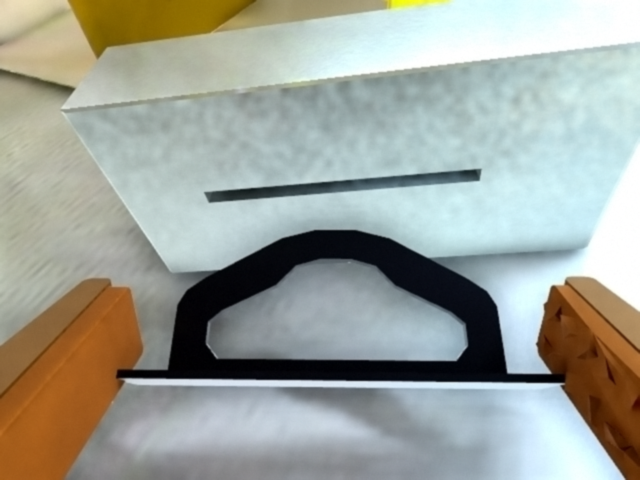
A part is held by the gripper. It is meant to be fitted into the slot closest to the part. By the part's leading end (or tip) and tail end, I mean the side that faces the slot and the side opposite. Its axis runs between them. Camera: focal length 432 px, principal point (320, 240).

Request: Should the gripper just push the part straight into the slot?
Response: No. Tilt the part's tail end 17 degrees to the near side, pivoting on its leading end. Twist it 7 degrees counterclockwise, as seen from its tail end. Then push it straight in.
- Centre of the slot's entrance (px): (337, 186)
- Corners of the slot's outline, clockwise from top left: (203, 192), (481, 168), (479, 180), (208, 202)
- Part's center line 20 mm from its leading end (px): (335, 351)
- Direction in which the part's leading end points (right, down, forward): [0.01, -0.92, 0.40]
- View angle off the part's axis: 65 degrees
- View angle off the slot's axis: 42 degrees
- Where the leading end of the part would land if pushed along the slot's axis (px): (336, 186)
